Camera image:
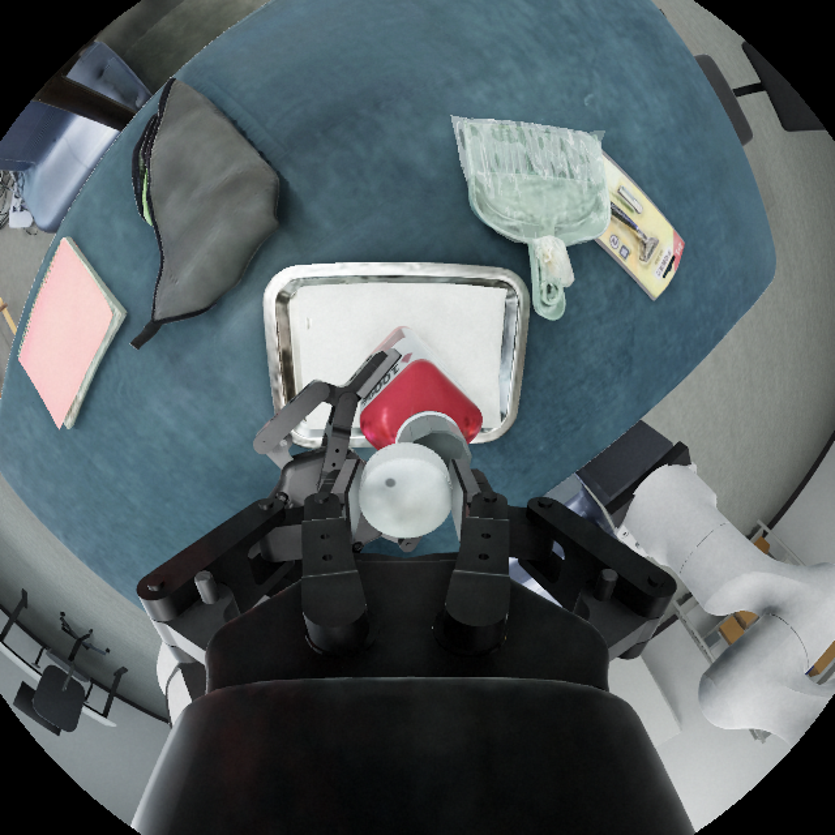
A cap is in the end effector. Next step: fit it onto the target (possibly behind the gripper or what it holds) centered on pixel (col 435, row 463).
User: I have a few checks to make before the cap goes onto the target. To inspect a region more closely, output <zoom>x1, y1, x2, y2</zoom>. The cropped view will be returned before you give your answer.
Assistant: <zoom>280, 360, 530, 610</zoom>
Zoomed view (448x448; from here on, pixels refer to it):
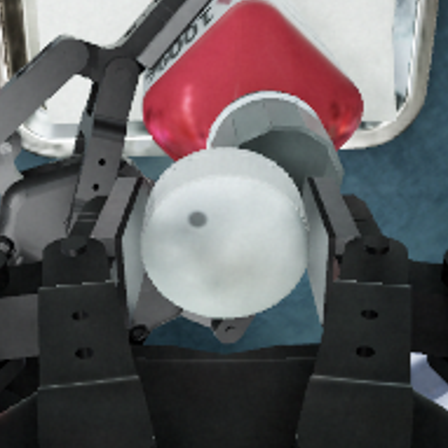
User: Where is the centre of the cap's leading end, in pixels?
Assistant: (224, 218)
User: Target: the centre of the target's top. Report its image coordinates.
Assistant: (278, 184)
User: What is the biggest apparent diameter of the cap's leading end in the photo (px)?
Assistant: 157 px
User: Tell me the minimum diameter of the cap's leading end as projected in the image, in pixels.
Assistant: 136 px
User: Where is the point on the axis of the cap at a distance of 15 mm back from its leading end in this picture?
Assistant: (225, 247)
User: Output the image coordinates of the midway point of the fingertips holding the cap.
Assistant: (225, 220)
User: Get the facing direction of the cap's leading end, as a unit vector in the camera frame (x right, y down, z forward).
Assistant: [-0.05, -0.31, 0.95]
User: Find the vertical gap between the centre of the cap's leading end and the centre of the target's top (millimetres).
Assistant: 3.9 mm
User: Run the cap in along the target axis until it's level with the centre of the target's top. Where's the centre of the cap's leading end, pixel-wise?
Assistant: (223, 209)
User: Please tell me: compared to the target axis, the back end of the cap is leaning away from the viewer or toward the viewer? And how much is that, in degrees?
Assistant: toward, 7°
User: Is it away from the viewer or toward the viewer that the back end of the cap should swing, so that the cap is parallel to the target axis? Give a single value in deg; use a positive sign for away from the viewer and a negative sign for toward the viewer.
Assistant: 7
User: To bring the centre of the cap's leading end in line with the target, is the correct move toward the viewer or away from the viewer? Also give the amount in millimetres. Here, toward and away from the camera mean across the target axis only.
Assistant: toward, 4.2 mm
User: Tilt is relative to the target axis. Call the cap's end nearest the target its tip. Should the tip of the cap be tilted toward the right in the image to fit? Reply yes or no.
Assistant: no
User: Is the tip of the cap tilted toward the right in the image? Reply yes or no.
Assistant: yes
